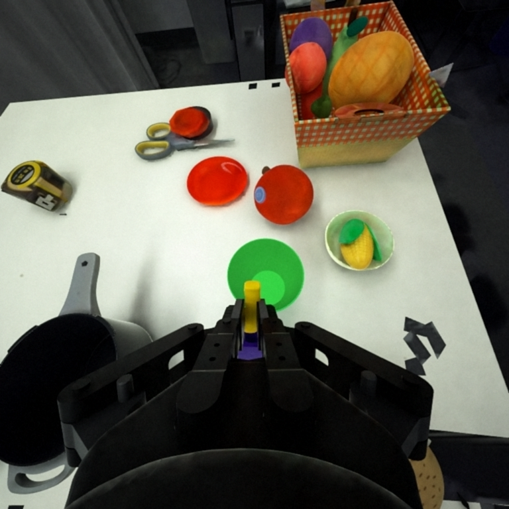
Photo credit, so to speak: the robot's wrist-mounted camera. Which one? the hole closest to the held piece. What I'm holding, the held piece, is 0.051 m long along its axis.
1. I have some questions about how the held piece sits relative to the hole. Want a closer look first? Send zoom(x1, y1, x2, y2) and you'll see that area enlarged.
zoom(210, 260, 310, 360)
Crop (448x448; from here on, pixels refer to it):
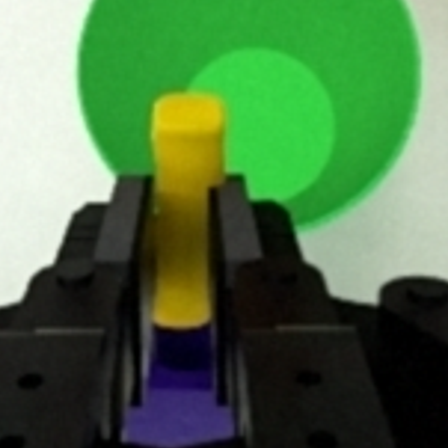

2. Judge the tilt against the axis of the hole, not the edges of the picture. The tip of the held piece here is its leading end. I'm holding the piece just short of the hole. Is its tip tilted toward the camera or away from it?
Toward the camera.

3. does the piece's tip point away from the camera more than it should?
no
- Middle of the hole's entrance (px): [184, 345]
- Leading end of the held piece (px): [180, 309]
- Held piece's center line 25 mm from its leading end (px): [184, 221]
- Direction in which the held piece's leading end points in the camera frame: [-0.04, 0.85, 0.53]
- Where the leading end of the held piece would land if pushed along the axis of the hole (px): [177, 344]
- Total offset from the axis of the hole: 1.5 mm
